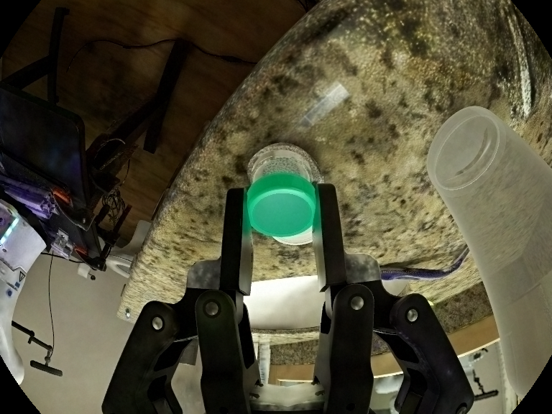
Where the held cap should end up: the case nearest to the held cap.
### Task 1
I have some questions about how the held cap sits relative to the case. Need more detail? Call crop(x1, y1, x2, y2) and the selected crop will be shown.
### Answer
crop(240, 140, 350, 250)
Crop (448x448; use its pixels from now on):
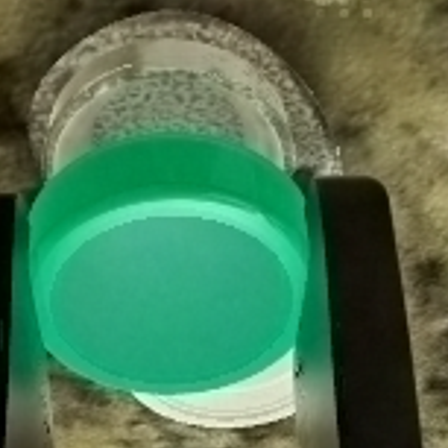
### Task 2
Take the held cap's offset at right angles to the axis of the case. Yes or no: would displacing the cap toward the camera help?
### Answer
Yes
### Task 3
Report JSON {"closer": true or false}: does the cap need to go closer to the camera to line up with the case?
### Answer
{"closer": true}
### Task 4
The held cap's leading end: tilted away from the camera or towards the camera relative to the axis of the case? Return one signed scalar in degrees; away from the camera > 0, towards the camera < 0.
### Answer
3
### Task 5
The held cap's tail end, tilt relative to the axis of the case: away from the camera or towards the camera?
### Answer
towards
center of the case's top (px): (169, 172)
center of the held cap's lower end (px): (169, 249)
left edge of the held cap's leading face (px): (25, 252)
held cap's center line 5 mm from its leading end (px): (170, 282)
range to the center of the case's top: 9.7 cm
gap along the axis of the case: 7.9 mm
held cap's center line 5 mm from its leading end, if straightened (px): (170, 284)
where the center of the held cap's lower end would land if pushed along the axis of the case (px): (169, 199)
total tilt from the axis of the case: 3°
